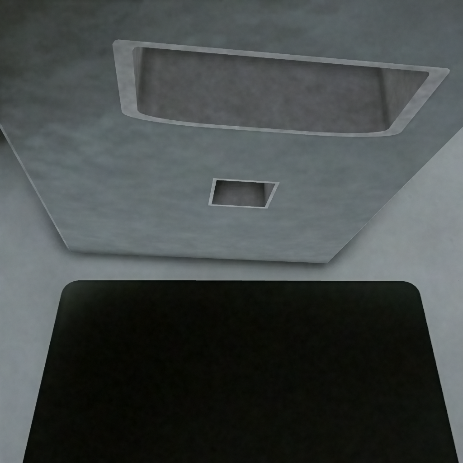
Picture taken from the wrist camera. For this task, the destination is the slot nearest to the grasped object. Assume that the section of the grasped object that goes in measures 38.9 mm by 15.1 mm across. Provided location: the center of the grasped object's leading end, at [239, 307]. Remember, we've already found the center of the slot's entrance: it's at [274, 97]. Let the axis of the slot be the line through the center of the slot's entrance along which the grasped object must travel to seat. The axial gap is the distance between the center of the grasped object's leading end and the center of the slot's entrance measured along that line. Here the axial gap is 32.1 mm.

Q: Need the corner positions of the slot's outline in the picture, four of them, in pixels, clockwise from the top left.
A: [131, 45], [431, 72], [382, 136], [138, 119]

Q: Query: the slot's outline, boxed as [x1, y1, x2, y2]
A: [131, 45, 431, 136]

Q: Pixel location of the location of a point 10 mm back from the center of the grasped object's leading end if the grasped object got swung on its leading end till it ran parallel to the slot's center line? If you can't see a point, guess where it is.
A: [239, 394]

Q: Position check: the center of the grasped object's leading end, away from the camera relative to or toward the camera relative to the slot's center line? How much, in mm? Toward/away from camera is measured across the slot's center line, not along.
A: Toward, 2.8 mm

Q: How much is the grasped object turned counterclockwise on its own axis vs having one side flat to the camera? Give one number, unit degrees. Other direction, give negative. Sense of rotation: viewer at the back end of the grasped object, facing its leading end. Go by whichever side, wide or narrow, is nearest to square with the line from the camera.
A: 1

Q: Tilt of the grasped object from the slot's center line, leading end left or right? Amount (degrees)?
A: 0°

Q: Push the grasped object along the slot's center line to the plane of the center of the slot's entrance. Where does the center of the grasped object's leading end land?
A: [239, 86]

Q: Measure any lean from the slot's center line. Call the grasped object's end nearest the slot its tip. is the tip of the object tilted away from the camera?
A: yes

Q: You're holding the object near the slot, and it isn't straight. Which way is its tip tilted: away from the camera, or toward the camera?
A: away

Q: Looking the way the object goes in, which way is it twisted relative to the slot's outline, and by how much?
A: Counterclockwise, 9°

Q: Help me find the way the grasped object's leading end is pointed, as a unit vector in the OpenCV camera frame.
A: [0.01, -0.83, 0.56]

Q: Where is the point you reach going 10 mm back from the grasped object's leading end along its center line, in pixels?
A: [239, 390]

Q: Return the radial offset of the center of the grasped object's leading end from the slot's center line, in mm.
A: 5.7 mm
